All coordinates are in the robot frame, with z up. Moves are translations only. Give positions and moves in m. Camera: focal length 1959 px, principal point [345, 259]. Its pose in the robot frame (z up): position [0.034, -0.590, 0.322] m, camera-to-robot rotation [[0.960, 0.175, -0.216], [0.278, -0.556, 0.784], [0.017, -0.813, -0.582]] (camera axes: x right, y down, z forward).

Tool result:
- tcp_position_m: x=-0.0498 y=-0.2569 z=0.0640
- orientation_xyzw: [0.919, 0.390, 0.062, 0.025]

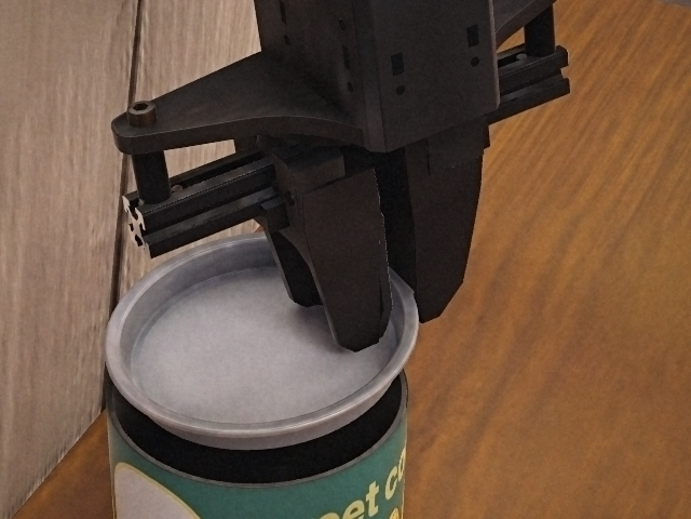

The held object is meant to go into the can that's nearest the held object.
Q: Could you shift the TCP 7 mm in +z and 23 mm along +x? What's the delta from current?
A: x=0.0230 y=0.0000 z=0.0070

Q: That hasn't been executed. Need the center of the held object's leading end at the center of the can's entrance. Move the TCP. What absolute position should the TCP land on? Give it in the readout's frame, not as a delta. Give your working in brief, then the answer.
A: Now at x=-0.0498 y=-0.2569 z=0.0640
Move by x=-0.0002 y=-0.0046 z=-0.0056
x: -0.0498 - 0.0002 = -0.0500
y: -0.2569 - 0.0046 = -0.2615
z: 0.0640 - 0.0056 = 0.0584
=> x=-0.0500 y=-0.2615 z=0.0584

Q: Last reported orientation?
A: [0.919, 0.390, 0.062, 0.025]
